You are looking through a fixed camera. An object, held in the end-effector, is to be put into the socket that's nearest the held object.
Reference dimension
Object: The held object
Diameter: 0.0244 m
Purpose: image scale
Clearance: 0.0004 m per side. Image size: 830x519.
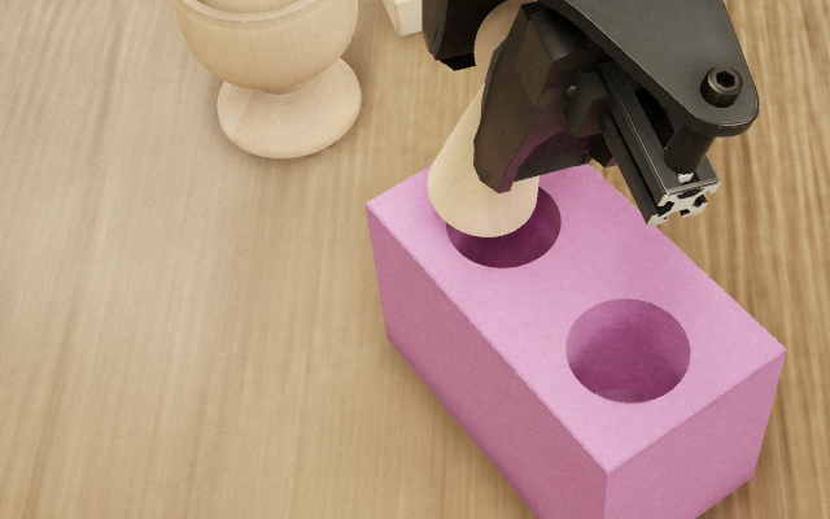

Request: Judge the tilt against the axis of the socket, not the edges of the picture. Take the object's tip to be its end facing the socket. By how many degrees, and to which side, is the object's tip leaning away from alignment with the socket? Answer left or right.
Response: 12 degrees, left
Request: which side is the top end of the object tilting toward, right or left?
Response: right
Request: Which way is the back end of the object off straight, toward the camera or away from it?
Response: Toward the camera, by 8°.
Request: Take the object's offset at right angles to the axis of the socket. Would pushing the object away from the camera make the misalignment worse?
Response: Yes
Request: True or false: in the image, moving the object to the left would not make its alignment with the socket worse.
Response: False
